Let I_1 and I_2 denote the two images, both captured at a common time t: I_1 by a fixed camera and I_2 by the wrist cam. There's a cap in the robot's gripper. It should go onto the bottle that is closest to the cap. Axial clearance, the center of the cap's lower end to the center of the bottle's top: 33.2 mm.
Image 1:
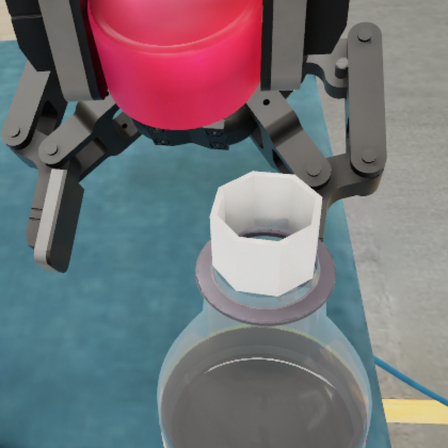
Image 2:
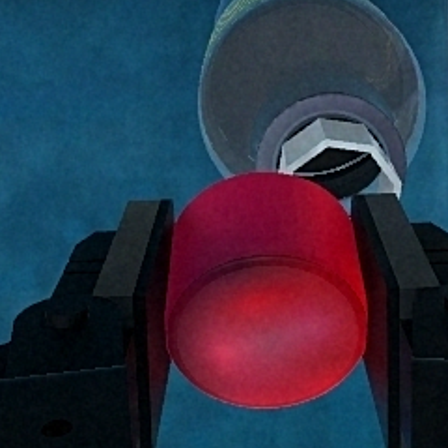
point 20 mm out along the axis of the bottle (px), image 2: x=352, y=237
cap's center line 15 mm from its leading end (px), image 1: x=176, y=4
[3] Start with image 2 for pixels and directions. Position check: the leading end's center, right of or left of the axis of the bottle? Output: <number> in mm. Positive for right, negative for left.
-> -15.0
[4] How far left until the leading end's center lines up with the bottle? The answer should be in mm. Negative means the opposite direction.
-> -15.0
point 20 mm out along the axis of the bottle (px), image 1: x=268, y=131
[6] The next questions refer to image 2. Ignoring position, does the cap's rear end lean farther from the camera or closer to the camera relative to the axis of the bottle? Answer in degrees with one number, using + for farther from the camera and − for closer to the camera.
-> 17
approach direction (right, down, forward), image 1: [0.12, 0.68, 0.72]
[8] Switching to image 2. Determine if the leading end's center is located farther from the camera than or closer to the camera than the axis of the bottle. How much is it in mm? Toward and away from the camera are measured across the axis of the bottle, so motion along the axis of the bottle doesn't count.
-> closer, 6.2 mm
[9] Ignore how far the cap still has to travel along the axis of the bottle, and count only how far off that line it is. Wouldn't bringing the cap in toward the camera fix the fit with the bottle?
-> No
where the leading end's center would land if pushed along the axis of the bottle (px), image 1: x=193, y=196
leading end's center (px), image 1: x=183, y=65
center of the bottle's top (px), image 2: x=340, y=198
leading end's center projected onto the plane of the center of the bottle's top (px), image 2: x=259, y=183
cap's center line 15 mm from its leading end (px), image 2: x=266, y=316
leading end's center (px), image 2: x=263, y=249
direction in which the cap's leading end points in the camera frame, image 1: [0.15, 0.44, 0.89]
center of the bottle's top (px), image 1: x=266, y=206
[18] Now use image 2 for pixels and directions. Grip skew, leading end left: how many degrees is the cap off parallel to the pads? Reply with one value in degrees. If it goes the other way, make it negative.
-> 1
